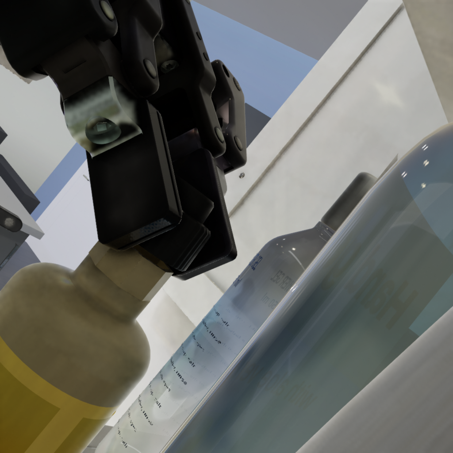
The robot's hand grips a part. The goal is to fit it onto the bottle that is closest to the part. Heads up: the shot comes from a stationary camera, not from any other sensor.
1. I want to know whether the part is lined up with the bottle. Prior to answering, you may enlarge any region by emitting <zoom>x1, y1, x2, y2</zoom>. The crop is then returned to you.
<zoom>80, 160, 230, 310</zoom>
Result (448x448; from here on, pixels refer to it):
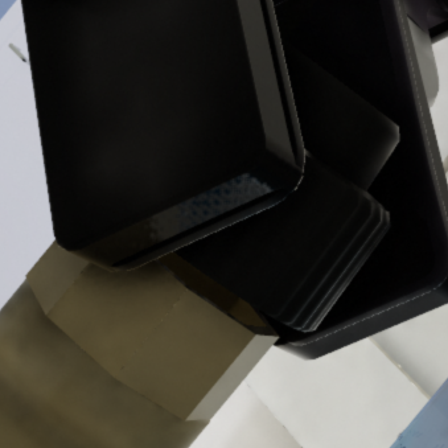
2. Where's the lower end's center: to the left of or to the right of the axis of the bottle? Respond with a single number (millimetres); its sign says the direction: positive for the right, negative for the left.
-1
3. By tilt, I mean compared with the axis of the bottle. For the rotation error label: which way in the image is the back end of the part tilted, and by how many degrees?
Left, 3°
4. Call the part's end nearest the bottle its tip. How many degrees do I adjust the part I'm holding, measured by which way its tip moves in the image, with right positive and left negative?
-3°
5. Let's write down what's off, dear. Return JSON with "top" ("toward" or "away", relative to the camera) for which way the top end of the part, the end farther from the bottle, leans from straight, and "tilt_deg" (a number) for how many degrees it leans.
{"top": "away", "tilt_deg": 2}
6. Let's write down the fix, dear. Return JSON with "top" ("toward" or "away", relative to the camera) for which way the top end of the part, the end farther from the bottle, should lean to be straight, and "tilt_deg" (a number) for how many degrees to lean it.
{"top": "toward", "tilt_deg": 2}
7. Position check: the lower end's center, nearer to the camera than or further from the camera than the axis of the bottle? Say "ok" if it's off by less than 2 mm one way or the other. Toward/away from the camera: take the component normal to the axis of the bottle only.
ok
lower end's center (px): [195, 248]
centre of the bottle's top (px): [188, 265]
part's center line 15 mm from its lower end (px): [289, 120]
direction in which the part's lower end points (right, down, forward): [-0.59, 0.80, 0.00]
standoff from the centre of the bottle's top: 2 mm
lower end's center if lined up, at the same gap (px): [200, 251]
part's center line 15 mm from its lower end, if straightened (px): [296, 125]
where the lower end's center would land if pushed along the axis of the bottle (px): [183, 262]
